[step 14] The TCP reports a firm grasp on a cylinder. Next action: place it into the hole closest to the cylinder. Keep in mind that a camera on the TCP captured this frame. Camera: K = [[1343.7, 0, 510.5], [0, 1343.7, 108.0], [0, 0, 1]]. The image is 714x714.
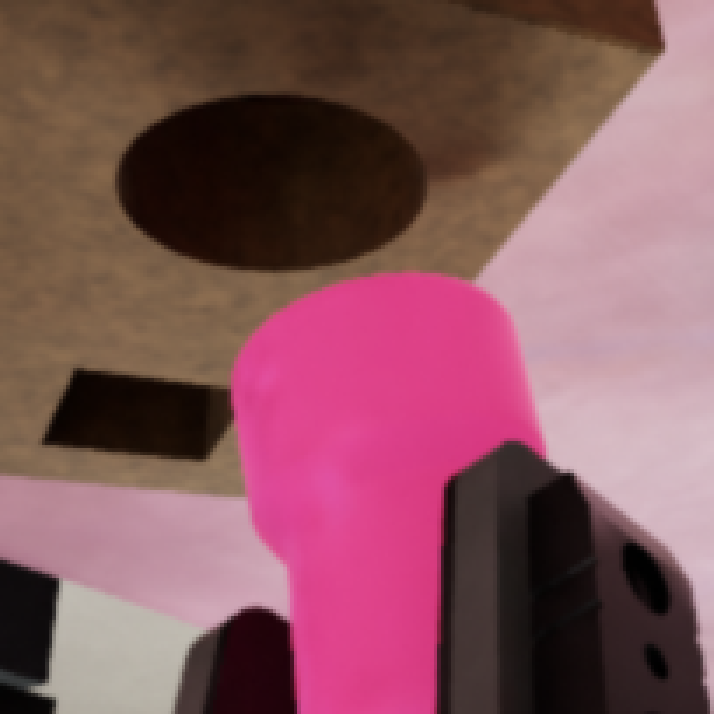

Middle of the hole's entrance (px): (274, 190)
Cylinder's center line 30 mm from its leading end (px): (425, 600)
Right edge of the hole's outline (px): (427, 189)
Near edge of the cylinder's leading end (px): (376, 266)
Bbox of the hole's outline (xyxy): [115, 94, 428, 271]
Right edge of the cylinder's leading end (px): (510, 330)
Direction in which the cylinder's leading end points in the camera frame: [-0.24, -0.72, 0.65]
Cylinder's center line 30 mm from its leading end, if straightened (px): (381, 615)
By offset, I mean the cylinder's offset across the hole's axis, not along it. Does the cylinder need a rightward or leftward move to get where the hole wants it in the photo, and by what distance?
Leftward, 12 mm
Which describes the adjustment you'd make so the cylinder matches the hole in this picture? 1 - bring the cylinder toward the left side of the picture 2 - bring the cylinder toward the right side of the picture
1
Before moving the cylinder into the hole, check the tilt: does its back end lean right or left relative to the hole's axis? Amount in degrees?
Right, 8 deg
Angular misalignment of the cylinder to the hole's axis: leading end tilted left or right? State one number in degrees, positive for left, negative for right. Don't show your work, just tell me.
8
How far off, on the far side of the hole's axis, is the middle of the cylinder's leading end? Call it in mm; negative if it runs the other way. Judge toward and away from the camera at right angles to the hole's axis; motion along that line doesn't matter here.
-2
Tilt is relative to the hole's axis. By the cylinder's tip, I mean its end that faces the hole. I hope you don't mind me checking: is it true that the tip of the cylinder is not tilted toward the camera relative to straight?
Yes
